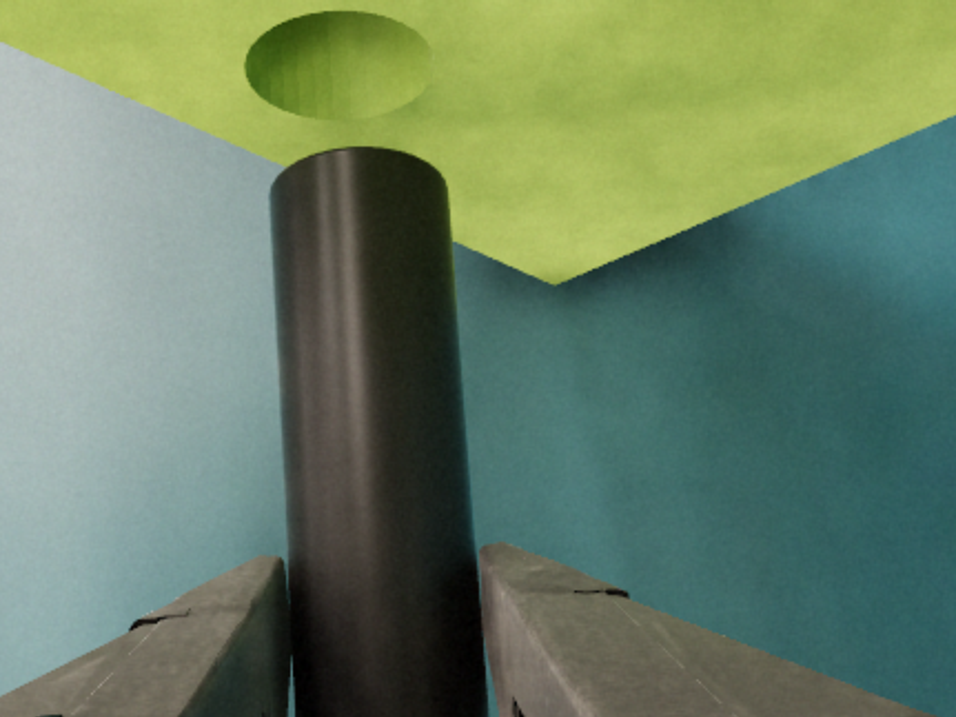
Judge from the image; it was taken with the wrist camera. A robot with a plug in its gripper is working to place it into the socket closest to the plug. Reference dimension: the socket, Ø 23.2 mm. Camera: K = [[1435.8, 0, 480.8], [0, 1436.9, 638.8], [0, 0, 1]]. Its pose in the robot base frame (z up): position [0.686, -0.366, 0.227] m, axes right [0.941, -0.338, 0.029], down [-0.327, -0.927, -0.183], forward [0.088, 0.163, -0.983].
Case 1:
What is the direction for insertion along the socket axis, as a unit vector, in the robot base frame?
[0.26, 0.96, 0.00]
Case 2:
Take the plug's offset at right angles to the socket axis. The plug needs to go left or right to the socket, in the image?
Left
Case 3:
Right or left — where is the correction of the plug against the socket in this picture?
Left
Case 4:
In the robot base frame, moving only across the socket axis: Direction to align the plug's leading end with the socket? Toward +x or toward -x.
-x
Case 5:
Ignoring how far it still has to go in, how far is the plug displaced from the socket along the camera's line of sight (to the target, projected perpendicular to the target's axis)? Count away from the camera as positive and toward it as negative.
+3.3 mm
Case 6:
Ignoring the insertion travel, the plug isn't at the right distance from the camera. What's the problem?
It's too far from the camera.
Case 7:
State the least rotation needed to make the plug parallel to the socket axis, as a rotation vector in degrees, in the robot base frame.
[0, 0, 0]
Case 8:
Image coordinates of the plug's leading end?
(358, 190)
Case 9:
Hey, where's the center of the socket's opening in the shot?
(340, 68)
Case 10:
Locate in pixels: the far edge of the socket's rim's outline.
(344, 120)
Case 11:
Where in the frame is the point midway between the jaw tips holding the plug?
(383, 572)
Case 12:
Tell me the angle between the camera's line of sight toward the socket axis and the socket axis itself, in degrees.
58
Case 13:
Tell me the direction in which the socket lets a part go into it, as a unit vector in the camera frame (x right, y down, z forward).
[-0.08, -0.98, 0.18]
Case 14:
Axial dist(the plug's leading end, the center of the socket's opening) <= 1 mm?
No
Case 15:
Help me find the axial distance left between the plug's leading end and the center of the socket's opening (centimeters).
1.44
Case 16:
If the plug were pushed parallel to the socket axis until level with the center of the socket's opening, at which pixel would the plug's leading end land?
(351, 83)
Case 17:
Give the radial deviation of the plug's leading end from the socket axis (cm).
0.35
